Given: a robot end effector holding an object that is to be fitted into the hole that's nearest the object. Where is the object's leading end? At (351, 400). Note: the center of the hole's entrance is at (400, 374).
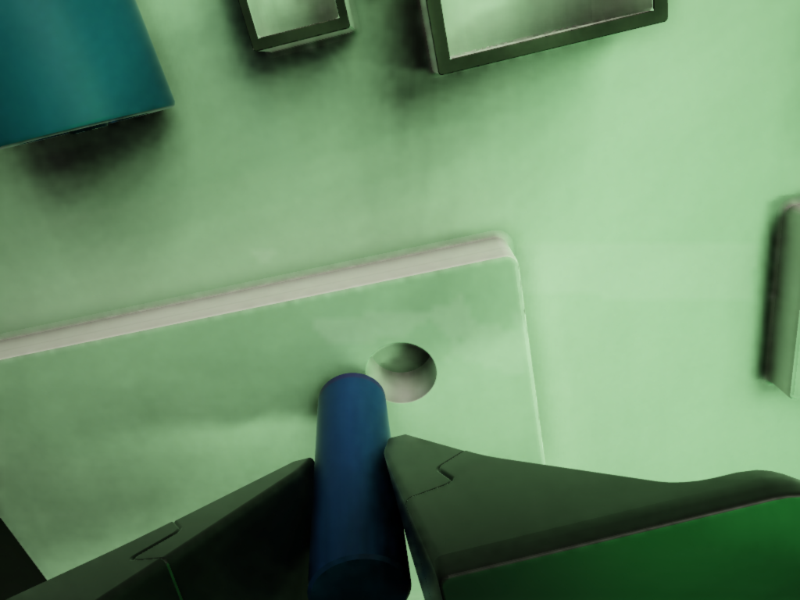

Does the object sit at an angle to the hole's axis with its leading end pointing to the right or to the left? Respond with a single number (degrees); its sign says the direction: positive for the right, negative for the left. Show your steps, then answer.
Leading end at (351, 400)
30 mm back along its center line: (355, 495)
If it were straight, that would be at (338, 495)
The difference has a component of 16.9 px to the right
At about 5.35 px/mm, that's 16.9 / 5.35 = 3.2 mm
Its back end leans asin(3.2 / 30) = 6° that way, so its leading end points to the left
=> -6

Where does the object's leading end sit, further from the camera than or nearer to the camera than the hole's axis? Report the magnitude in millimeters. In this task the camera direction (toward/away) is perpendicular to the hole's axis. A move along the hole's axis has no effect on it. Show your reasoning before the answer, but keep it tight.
Leading end at (351, 400), hole at (400, 374)
Gap along the axis ≈ 2.2 mm
Pushed straight in, it lands at (352, 394)
Its miss has a component of 23.9 px further from the camera
Scale that way ≈ 3.48 px/mm
Offset = 23.9 / 3.48 = 6.9 mm
=> Further, 6.9 mm

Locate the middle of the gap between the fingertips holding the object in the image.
(362, 462)

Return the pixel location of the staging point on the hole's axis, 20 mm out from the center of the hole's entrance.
(400, 427)
